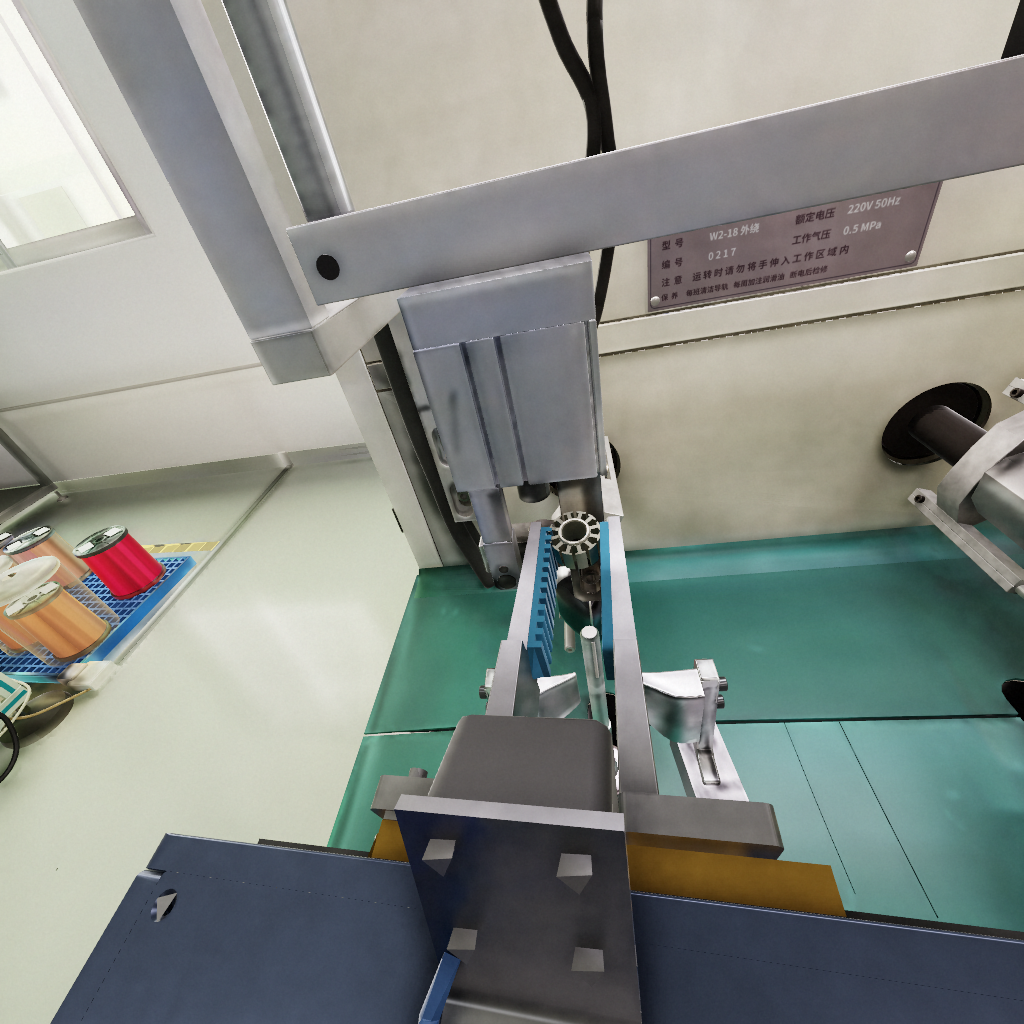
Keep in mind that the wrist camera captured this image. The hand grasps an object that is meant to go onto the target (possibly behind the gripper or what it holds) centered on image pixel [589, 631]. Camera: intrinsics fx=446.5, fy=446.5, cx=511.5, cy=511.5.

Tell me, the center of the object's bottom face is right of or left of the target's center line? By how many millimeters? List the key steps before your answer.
Leading end at (577, 548), target at (589, 631)
Gap along the axis ≈ 38.7 mm
Pushed straight on, it lands at (587, 619)
Its miss has a component of 0.5 px left
Scale that way ≈ 2.54 px/mm
Offset = 0.5 / 2.54 = 0.2 mm
So: Left, 0.2 mm

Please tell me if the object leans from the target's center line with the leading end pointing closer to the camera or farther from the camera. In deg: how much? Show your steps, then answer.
If it were straight, the object would be seen about 48° from end-on
It's seen about 33° from end-on
Its top leans 48 - 33 = 15° closer to the camera, so its leading end points farther from the camera
So: Farther, 15°

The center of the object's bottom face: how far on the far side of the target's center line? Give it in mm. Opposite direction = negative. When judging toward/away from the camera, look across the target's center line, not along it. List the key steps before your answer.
Leading end at (577, 548), target at (589, 631)
Gap along the axis ≈ 38.7 mm
Pushed straight on, it lands at (587, 619)
Its miss has a component of 12.1 px farther from the camera
Scale that way ≈ 2.05 px/mm
Offset = 12.1 / 2.05 = 5.9 mm
So: 5.9

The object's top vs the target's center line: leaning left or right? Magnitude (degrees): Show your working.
Leading end at (577, 548)
10 mm back along its center line: (574, 533)
If it were straight, that would be at (574, 527)
The difference has a component of 1.3 px left
At about 3.0 px/mm, that's 1.3 / 3.0 = 0.4 mm
Its top leans asin(0.4 / 10) = 2° that way, so its leading end points right
So: Left, 2°

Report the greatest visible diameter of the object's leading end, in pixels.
50 px

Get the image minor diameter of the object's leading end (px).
42 px

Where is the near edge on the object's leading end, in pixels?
(580, 570)

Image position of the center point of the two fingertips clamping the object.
(577, 538)

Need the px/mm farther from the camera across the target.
2.1

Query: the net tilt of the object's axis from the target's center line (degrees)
15°
